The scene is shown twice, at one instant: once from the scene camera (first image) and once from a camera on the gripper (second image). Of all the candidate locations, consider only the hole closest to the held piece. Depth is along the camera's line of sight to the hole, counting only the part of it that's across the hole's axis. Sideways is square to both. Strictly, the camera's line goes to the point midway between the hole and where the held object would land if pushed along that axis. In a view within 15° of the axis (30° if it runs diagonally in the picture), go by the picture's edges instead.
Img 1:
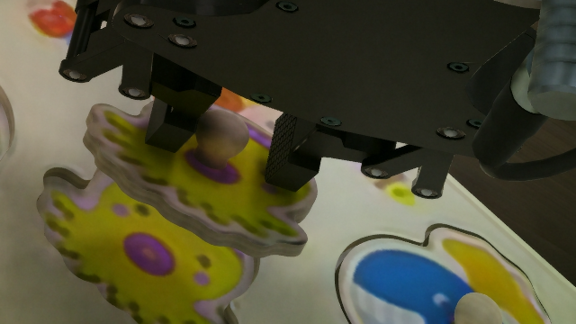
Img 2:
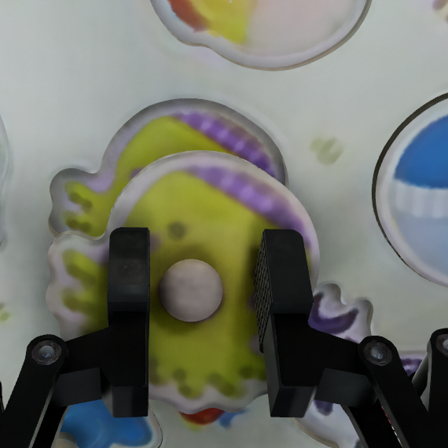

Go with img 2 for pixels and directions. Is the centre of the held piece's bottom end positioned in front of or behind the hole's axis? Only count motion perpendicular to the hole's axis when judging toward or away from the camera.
behind

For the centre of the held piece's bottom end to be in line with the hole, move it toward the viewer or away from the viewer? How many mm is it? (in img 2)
toward, 3 mm

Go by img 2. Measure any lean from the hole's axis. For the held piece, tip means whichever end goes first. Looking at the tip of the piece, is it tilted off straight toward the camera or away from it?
Away

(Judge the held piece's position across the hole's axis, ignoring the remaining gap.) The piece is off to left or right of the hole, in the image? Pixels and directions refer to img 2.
Left

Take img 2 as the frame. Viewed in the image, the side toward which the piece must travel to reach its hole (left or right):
Right
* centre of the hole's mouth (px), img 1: (154, 241)
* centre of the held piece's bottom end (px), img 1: (203, 177)
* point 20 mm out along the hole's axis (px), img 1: (188, 190)
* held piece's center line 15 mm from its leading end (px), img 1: (228, 125)
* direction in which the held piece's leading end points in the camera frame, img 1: [-0.40, 0.79, 0.46]
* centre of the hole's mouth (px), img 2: (173, 218)
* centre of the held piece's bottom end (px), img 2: (186, 288)
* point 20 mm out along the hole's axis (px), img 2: (182, 255)
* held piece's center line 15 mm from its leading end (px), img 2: (191, 310)
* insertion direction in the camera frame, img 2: [-0.10, -0.42, 0.90]
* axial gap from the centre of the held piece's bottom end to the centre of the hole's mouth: 29 mm
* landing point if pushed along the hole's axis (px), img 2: (173, 231)
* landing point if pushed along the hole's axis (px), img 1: (153, 252)

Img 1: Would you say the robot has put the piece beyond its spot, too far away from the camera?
No

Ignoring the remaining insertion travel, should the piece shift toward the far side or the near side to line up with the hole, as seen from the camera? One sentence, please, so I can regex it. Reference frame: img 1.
It should shift toward the far side.
